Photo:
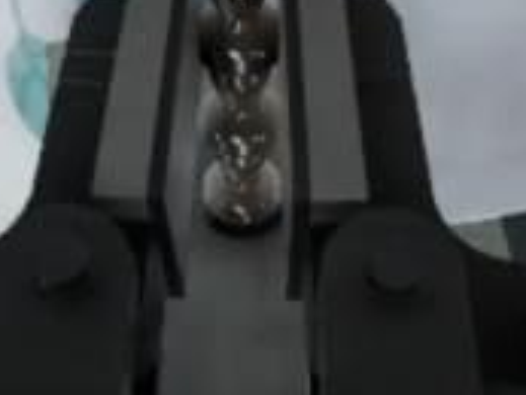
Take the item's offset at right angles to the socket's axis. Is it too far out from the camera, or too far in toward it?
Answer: Too far in toward the camera, 1.5 mm.
